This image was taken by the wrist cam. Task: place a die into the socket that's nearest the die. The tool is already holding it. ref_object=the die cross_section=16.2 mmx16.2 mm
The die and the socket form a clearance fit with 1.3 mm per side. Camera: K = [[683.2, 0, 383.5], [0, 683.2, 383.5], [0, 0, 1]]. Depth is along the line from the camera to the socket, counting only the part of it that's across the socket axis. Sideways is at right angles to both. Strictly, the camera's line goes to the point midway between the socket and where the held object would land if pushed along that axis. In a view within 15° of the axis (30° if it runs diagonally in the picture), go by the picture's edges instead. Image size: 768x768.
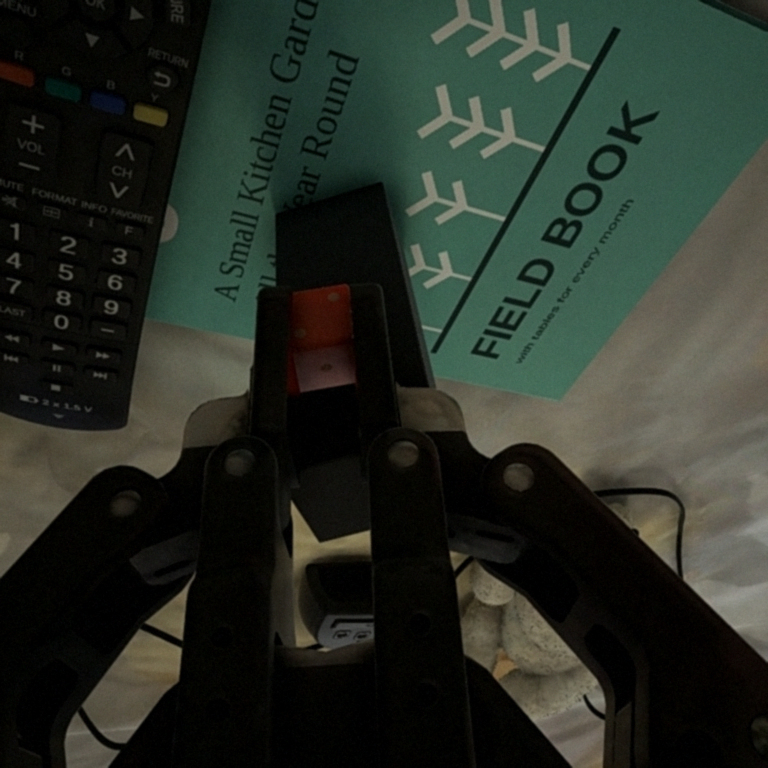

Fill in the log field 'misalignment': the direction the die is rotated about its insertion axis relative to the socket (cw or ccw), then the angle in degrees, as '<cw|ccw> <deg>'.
ccw 4

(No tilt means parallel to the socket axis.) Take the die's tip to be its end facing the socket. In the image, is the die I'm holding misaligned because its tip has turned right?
No

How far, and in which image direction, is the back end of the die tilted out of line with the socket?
11° to the right

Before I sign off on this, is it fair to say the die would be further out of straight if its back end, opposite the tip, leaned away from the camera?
No

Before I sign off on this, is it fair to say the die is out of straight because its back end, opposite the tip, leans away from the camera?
No

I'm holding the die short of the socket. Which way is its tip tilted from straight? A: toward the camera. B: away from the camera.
B

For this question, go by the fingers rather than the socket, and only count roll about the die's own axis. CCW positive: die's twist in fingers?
+8°

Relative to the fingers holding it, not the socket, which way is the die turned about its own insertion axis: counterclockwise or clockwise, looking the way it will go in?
Counterclockwise
